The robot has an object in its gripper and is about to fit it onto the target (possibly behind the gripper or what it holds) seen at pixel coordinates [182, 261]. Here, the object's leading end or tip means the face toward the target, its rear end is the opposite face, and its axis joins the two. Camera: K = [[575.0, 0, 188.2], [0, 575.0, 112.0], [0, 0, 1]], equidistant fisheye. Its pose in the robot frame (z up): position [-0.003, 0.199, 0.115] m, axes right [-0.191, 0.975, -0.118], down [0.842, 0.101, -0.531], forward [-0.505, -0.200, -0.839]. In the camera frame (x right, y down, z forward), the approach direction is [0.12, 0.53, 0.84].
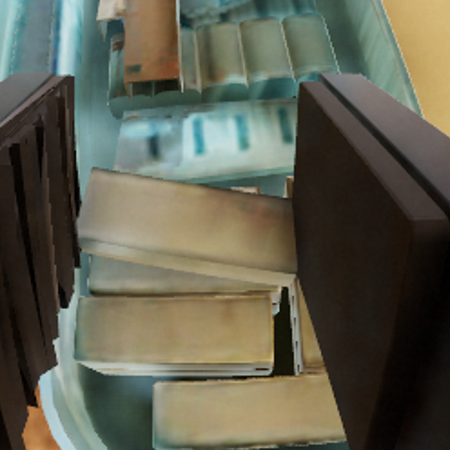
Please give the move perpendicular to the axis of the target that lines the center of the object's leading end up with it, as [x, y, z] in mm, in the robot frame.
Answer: [2.1, -1.8, 0.0]

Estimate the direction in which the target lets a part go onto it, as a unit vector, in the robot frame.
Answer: [0.00, 0.00, -1.00]

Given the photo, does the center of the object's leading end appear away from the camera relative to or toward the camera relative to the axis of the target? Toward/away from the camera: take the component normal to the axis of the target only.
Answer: away

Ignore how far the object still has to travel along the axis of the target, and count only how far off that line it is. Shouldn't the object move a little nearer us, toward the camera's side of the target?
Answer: Yes

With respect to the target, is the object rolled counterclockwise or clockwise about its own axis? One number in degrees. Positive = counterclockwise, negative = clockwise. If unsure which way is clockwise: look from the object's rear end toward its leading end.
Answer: -9

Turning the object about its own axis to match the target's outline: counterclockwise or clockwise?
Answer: counterclockwise

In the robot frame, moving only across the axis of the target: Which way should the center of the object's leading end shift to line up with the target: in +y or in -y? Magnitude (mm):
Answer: -y, 2 mm

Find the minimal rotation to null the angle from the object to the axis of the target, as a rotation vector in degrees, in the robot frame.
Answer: [6, 3, 0]

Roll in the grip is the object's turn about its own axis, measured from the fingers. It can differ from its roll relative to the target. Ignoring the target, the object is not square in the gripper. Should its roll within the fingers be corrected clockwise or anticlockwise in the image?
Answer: Anticlockwise

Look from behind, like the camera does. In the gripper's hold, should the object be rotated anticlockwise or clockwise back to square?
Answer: It should be rotated anticlockwise by 10 degrees.

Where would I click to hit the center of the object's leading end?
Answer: (189, 235)

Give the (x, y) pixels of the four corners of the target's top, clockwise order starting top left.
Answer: (90, 230), (279, 225), (282, 291), (85, 294)

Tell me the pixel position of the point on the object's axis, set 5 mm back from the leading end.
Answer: (189, 223)

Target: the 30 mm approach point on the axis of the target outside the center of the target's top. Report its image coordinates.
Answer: (151, 187)

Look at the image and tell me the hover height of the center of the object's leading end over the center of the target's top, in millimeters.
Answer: 8 mm

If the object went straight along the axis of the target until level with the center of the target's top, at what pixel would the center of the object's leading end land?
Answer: (195, 251)

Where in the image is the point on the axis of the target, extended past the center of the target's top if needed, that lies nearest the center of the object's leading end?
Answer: (175, 246)
